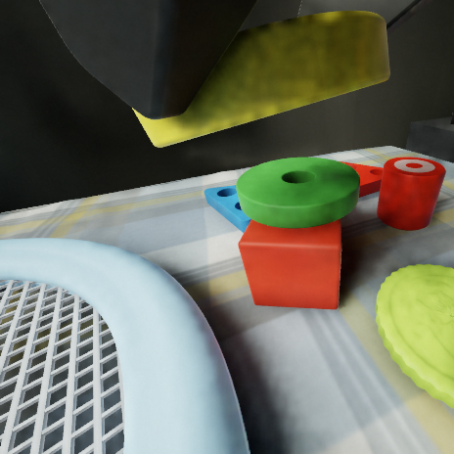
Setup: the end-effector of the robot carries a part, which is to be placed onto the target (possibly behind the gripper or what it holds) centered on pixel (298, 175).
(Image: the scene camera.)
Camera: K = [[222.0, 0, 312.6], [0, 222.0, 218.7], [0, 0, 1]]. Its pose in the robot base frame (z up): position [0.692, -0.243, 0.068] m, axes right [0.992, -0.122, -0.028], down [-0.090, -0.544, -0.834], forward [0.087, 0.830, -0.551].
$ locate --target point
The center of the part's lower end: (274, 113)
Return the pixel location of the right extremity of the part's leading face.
(381, 82)
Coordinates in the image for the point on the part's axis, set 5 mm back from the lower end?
(266, 85)
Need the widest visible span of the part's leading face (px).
244
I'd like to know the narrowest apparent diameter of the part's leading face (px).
3
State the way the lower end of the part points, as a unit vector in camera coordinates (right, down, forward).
[0.25, 0.85, 0.45]
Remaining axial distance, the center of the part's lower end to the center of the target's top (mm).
24 mm
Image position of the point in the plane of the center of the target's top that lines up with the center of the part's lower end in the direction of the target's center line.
(286, 215)
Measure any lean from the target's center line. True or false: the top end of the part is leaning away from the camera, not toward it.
True
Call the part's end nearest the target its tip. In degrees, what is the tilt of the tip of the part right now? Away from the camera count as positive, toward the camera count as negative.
-7°
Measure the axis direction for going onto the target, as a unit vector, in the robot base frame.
[0.00, 0.00, -1.00]
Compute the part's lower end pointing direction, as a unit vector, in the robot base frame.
[0.21, -0.12, -0.97]
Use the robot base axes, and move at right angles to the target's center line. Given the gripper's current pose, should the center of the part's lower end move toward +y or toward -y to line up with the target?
+y
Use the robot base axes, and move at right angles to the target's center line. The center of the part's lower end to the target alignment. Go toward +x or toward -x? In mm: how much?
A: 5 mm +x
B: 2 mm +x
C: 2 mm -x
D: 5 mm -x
A
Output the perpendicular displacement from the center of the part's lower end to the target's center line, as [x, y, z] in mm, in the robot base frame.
[5.0, 26.3, 0.0]
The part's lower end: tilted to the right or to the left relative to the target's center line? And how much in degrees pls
12° right
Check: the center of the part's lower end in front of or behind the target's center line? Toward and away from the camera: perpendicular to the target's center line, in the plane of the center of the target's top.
in front
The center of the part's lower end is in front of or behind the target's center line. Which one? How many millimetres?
26 mm in front
